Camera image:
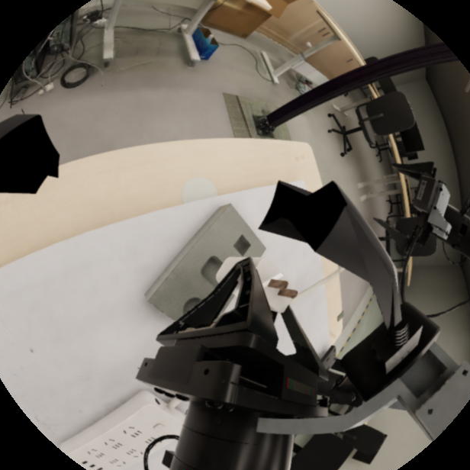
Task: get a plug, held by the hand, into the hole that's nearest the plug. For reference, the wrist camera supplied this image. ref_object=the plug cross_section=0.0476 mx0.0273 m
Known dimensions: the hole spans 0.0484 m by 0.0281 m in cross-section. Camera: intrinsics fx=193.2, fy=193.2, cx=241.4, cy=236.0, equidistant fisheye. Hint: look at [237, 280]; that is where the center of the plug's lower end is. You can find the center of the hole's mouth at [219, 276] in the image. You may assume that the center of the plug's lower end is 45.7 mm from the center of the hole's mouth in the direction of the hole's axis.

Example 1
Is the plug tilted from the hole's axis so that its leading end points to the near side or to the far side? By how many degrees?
3° to the far side

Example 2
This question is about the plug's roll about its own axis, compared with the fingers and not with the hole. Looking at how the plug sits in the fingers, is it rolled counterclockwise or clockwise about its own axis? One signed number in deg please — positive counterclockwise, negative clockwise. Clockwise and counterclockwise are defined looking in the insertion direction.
5

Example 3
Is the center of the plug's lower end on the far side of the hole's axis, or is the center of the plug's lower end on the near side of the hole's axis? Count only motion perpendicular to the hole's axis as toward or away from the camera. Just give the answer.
Near side

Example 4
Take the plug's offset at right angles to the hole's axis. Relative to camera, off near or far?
Near

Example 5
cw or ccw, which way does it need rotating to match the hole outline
cw

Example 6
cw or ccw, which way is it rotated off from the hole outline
ccw

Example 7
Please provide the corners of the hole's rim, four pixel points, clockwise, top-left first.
[213, 253], [238, 278], [226, 297], [198, 272]

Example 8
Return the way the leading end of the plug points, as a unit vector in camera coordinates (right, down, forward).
[-0.57, 0.07, 0.81]

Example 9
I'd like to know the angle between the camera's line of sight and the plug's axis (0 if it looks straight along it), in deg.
35
